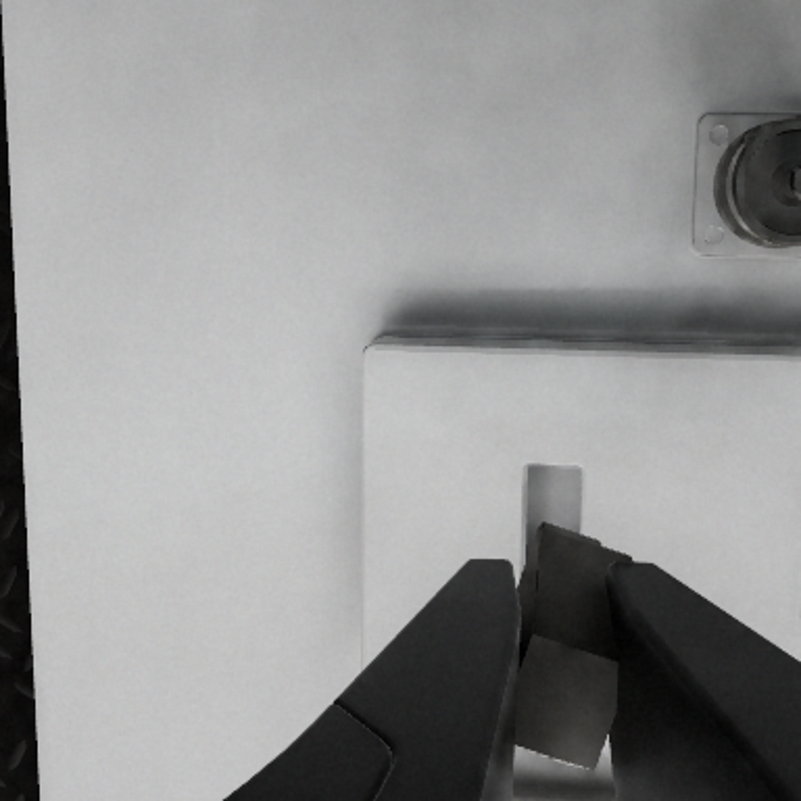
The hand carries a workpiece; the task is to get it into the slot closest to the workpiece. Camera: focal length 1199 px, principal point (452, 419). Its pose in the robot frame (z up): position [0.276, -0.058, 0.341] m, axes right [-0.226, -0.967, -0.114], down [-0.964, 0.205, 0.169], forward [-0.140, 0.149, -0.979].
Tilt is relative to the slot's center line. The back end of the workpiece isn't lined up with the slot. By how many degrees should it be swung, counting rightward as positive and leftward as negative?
-6°

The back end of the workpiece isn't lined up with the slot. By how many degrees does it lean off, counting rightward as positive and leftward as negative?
+6°

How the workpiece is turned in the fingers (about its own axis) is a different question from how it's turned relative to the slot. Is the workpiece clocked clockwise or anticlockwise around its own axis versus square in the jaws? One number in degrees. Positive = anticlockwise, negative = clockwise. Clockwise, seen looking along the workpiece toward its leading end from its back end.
-17

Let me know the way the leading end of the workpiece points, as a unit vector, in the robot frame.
[-0.01, 0.11, -0.99]

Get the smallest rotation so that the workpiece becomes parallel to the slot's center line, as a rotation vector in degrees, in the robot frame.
[-7, 0, 0]

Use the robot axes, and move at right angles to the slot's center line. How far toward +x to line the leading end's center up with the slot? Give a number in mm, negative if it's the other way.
+0.1

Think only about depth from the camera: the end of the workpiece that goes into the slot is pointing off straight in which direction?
Away from the camera

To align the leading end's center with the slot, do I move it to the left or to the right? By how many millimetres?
left, 0.1 mm

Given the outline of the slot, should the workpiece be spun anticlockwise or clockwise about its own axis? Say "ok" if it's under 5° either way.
anticlockwise

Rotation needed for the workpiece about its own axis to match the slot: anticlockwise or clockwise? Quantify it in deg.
anticlockwise, 18°

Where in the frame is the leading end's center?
(542, 611)

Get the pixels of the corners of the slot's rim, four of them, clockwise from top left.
(523, 463), (582, 465), (577, 612), (519, 609)

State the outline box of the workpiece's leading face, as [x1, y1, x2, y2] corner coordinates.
[485, 521, 600, 700]

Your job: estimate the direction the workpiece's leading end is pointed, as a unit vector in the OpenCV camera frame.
[0.00, -0.14, 0.99]

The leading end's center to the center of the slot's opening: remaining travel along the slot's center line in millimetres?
28.5 mm

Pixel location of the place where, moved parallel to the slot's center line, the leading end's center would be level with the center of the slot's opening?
(551, 539)
